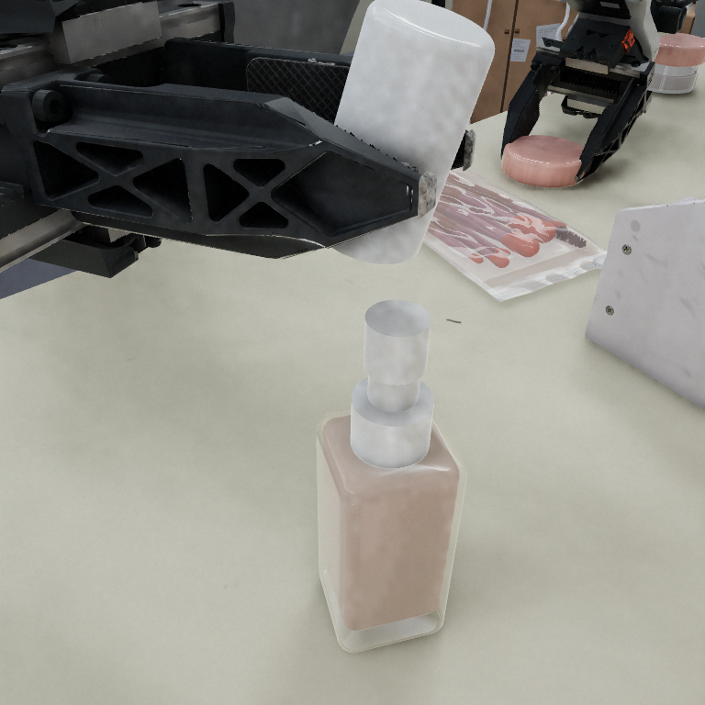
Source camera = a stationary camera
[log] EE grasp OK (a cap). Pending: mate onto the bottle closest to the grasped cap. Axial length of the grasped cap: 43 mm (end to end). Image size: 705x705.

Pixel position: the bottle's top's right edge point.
(431,316)
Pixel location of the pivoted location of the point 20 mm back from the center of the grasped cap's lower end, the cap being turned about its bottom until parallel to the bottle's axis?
(367,135)
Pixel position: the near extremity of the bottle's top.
(398,334)
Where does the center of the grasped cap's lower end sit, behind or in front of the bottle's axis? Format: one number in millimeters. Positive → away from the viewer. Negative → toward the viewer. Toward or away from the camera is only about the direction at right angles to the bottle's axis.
4.3
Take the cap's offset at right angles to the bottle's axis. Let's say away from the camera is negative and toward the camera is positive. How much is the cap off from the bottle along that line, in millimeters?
-4.3 mm
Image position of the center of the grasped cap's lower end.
(364,230)
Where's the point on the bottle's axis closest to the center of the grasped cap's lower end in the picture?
(403,242)
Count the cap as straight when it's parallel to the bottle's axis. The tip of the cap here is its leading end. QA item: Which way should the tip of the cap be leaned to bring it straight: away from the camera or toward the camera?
The tip should be leaned 2.4° toward the camera.
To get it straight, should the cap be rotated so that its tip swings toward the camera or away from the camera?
Toward the camera
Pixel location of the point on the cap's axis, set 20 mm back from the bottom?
(394,141)
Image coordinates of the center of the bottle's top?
(398,314)
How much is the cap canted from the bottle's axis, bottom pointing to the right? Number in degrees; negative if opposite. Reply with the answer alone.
-14.9
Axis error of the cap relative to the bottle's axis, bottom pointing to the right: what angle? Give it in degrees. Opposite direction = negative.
-14.9
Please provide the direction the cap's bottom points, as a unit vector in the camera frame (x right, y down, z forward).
[-0.27, 0.73, 0.62]
